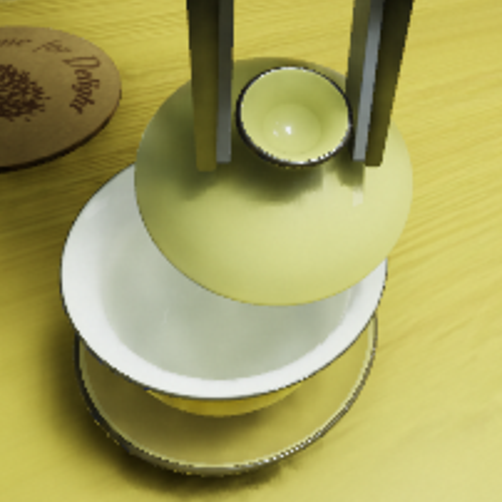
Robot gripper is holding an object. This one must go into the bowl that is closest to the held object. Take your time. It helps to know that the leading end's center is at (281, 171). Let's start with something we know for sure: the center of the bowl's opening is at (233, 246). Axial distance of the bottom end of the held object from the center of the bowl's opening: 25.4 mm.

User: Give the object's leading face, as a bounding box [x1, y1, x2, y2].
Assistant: [134, 59, 410, 307]

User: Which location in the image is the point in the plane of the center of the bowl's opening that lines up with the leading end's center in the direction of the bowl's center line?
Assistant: (274, 228)

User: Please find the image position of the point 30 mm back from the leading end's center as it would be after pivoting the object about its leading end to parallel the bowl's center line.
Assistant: (290, 89)

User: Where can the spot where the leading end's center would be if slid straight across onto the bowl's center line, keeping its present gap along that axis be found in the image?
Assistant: (236, 188)

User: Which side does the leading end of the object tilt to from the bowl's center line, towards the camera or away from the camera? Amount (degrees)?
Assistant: away, 17°

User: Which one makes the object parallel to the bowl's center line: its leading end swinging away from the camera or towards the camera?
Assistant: towards

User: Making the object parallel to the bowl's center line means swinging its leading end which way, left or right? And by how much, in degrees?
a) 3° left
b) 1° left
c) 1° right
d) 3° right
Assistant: d

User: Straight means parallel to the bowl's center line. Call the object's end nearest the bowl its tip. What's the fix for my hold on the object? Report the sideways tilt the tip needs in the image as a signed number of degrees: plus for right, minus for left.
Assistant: 3°

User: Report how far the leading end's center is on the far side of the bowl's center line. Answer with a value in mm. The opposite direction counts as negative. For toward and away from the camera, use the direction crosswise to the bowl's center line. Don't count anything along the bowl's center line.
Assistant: 7.1

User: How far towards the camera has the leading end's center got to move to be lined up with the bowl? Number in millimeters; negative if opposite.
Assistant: 7.1

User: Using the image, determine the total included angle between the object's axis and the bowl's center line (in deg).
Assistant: 17°
